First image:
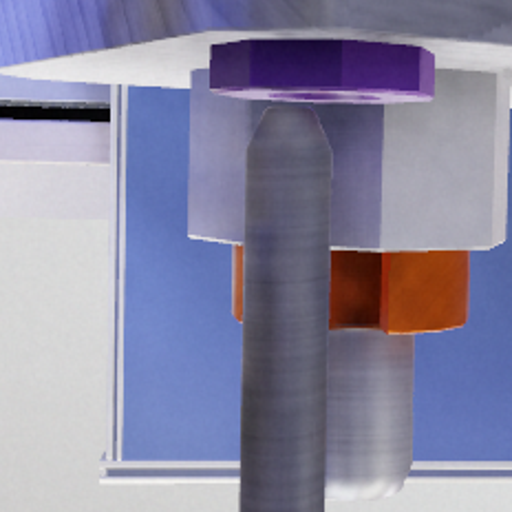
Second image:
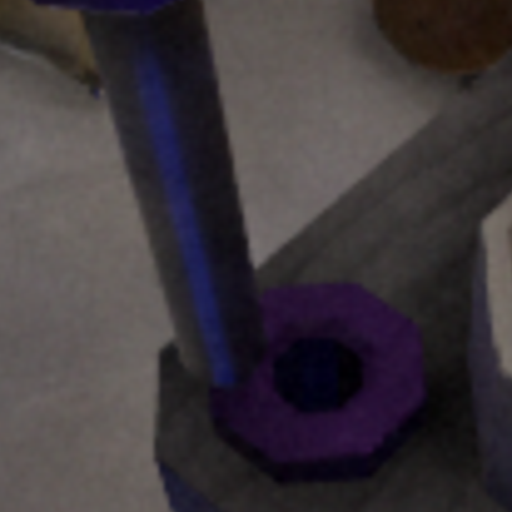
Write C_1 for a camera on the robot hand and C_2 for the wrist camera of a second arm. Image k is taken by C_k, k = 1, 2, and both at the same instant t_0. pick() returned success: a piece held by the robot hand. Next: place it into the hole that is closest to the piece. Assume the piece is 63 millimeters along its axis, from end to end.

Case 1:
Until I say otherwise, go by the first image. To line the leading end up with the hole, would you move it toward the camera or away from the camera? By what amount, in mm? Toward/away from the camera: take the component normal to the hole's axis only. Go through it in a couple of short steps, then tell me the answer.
The first image: leading end at (290, 106), hole at (323, 96)
The second image: leading end at (229, 371), hole at (317, 366)
Let g be the gap along the axis, d the offset away from the first image's camera, and s the offset to the right in the first image
s ≈ -2.7 mm
In the first image it looks 0.9 mm out along the axis: 1.0 g + 0.06 d = 0.9
In the second image it looks -7.2 mm across the axis (right is positive): 0.95 d + 0.3 s = -7.2
Solving: g = 1.3 mm, d = -6.7 mm
So: Away, 6.7 mm
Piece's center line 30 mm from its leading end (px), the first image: (282, 478)
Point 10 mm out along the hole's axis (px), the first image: (320, 213)
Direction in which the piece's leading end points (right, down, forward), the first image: [0.02, -1.00, -0.04]
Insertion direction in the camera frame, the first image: [0.03, -1.00, -0.06]
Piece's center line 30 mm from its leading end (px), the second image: (163, 94)
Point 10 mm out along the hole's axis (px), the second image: (309, 291)
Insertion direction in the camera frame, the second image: [0.00, 0.50, 0.87]
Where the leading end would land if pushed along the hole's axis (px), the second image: (231, 380)
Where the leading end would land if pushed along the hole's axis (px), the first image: (290, 91)
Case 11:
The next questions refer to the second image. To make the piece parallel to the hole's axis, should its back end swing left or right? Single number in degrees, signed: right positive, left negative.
1
